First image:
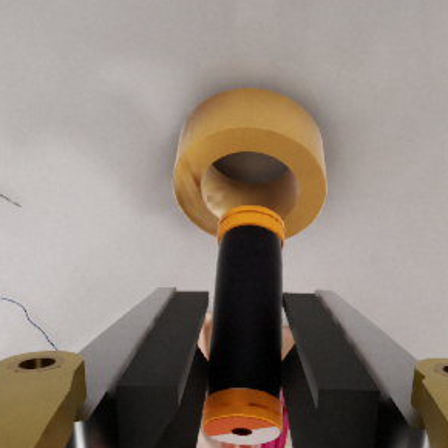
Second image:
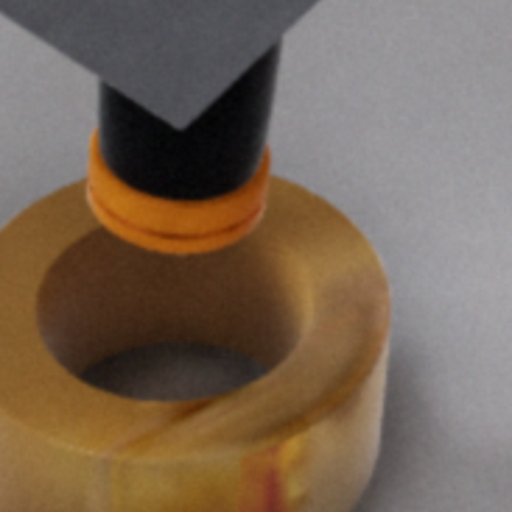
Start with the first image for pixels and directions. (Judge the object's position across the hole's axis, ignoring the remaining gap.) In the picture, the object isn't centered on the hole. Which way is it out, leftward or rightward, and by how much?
Rightward, 0.6 mm

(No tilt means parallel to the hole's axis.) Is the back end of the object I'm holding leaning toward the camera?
No.
